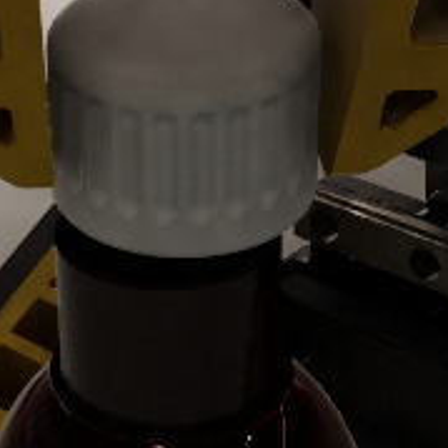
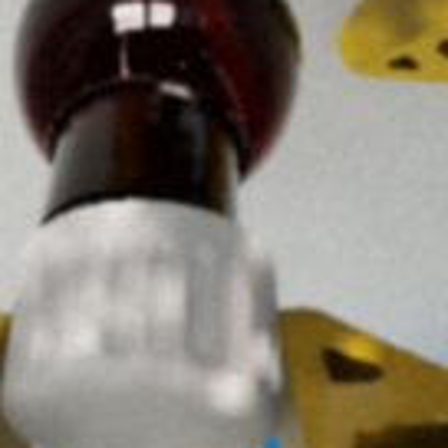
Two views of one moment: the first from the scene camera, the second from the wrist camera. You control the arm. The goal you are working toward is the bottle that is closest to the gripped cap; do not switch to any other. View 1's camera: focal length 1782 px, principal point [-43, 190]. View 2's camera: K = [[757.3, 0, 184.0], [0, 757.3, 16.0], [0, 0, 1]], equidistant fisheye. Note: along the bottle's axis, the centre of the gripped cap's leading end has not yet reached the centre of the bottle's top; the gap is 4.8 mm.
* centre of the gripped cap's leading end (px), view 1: [182, 180]
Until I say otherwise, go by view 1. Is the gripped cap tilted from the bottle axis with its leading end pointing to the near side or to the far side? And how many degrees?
far side, 5 deg
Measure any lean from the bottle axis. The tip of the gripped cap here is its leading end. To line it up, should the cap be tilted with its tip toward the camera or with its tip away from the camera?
Tilt it 5° with its tip toward the camera.
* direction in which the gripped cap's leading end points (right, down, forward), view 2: [0.02, -0.61, 0.79]
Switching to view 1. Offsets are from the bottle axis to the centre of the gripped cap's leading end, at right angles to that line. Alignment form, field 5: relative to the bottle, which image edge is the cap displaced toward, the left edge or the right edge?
Right edge
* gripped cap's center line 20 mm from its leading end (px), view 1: [182, 25]
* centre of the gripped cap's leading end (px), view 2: [148, 276]
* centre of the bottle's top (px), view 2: [136, 259]
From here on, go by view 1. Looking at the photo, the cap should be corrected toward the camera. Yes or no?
Yes
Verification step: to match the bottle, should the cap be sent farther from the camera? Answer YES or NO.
NO
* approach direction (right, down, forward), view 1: [0.08, 0.88, 0.48]
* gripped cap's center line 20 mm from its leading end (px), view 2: [139, 435]
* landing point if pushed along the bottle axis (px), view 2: [151, 246]
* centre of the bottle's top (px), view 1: [167, 230]
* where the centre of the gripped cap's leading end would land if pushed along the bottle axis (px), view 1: [183, 217]
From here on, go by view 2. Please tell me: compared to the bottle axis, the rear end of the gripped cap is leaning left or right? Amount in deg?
right, 1 deg
